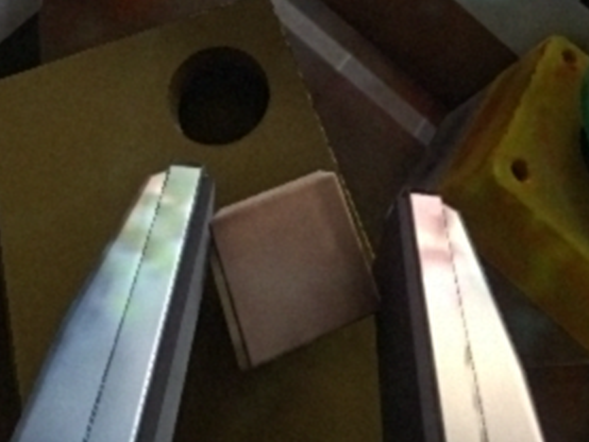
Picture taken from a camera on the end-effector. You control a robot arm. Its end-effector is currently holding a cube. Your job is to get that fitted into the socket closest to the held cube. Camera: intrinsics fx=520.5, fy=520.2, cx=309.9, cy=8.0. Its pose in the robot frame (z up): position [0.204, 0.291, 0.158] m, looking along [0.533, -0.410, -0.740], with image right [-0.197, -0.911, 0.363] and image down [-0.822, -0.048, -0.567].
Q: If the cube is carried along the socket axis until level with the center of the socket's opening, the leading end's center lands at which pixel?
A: (288, 245)
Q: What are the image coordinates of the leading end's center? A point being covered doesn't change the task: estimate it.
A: (288, 244)
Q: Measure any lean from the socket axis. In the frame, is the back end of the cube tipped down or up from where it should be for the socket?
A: down
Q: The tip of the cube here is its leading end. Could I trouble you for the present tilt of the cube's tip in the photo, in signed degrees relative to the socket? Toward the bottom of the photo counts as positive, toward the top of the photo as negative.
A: -9°
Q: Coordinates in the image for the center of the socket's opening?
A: (279, 279)
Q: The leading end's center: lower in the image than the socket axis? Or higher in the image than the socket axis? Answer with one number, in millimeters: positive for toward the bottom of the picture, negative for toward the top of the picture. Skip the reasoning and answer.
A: -6
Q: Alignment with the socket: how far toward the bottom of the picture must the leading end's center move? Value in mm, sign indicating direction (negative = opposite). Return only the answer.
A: 6
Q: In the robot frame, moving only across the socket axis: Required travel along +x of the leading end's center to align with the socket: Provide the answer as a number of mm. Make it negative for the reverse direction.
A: -5
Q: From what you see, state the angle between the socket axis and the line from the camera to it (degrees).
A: 2°
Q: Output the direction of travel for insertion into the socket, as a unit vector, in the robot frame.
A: [0.13, -0.37, -0.92]
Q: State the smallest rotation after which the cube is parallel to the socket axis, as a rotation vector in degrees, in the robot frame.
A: [-2, 9, -4]
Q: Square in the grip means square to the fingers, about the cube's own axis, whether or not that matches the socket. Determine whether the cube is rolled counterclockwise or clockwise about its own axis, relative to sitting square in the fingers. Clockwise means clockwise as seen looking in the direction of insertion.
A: counterclockwise
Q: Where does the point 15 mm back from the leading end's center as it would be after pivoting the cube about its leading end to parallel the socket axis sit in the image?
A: (287, 242)
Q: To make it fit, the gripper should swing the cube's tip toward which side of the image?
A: Right
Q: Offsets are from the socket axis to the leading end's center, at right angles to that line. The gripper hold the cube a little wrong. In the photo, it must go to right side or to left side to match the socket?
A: Left side
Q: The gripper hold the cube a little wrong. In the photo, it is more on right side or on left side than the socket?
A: Right side
